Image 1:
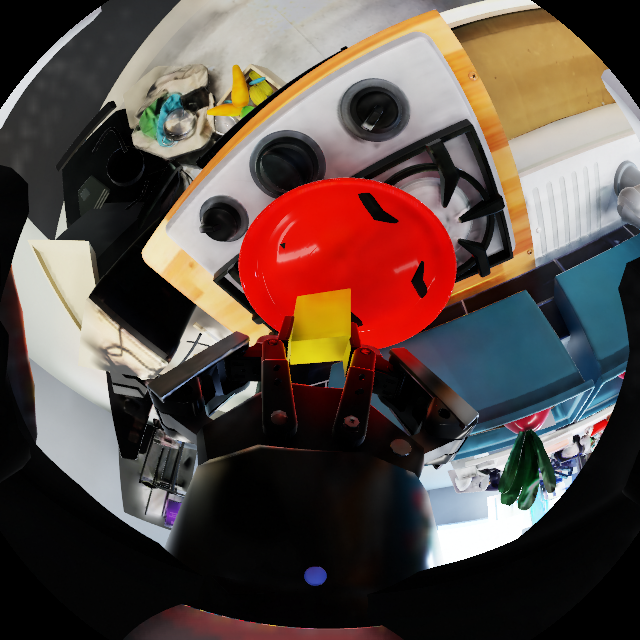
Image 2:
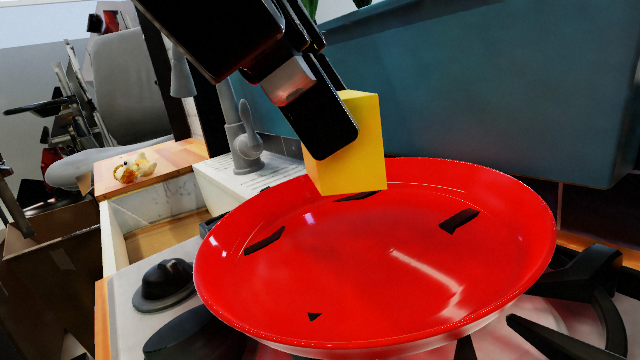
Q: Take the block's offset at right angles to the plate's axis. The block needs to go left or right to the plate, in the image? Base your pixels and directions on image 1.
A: Right
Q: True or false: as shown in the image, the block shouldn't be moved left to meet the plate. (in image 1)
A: True
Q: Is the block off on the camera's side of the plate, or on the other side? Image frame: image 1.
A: the camera's side
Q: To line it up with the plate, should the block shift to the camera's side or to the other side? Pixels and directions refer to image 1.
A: the other side
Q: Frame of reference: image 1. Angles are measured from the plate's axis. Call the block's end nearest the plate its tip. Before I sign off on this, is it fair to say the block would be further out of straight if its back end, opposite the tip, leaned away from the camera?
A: Yes
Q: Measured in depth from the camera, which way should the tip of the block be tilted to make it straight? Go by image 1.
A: Away from the camera
